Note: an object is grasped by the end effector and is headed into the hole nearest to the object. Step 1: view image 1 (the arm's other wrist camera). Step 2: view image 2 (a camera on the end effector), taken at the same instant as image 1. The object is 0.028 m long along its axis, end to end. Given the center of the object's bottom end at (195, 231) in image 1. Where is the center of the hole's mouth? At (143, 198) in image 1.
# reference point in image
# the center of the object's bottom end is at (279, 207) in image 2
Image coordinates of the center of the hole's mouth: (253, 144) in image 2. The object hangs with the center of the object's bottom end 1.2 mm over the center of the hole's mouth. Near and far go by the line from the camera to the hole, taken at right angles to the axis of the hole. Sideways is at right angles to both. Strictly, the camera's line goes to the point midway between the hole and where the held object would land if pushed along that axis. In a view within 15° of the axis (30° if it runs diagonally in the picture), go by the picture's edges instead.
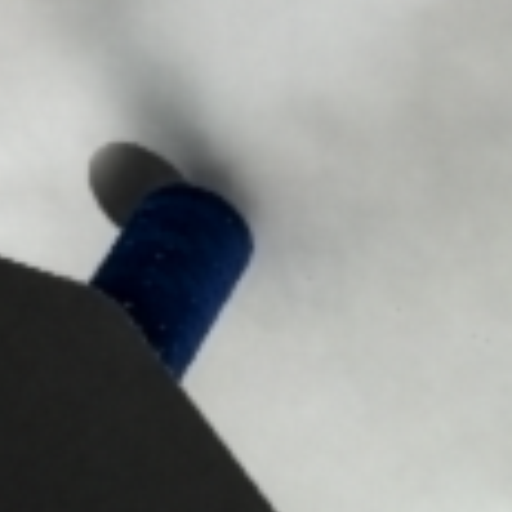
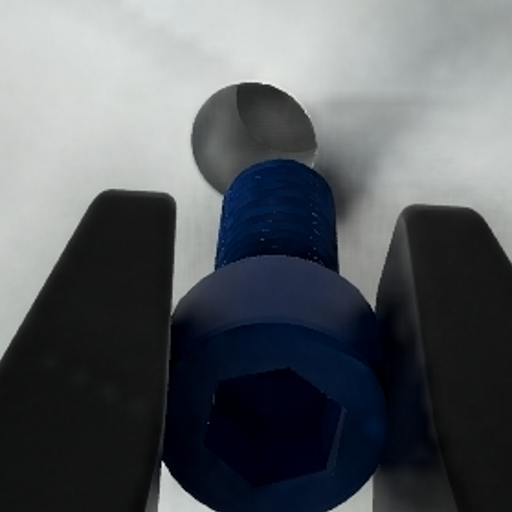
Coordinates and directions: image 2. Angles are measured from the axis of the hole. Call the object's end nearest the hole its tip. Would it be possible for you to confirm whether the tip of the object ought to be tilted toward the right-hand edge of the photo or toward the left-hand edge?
It ought to be tilted toward the right-hand edge.
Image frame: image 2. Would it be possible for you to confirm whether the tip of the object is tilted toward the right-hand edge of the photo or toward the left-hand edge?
It is tilted toward the left-hand edge.
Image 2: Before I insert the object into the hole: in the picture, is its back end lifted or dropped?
Dropped
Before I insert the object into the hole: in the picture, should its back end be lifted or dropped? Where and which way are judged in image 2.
Lifted
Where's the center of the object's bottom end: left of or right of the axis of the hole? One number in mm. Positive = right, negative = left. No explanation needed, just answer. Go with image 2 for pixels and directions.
2
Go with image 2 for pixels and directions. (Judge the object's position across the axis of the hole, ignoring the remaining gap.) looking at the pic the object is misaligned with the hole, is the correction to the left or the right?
to the left
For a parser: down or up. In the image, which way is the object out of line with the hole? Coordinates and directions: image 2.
down
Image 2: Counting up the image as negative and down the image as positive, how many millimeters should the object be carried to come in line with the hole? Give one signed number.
-4 mm
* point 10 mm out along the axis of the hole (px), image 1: (63, 291)
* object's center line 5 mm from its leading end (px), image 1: (168, 275)
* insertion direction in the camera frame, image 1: [0.57, -0.48, 0.67]
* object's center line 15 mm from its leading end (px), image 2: (275, 307)
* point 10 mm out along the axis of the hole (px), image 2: (220, 184)
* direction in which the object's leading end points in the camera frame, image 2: [-0.02, -0.36, 0.93]
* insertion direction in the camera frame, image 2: [0.17, -0.26, 0.95]
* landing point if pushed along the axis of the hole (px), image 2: (282, 202)
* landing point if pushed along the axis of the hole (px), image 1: (204, 220)
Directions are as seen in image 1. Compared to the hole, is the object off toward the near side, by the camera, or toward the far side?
Toward the near side, 3 mm.
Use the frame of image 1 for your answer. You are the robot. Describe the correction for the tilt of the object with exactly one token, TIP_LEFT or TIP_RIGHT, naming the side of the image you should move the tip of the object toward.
TIP_RIGHT
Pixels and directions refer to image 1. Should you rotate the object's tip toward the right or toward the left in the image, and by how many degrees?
Toward the right, 5°
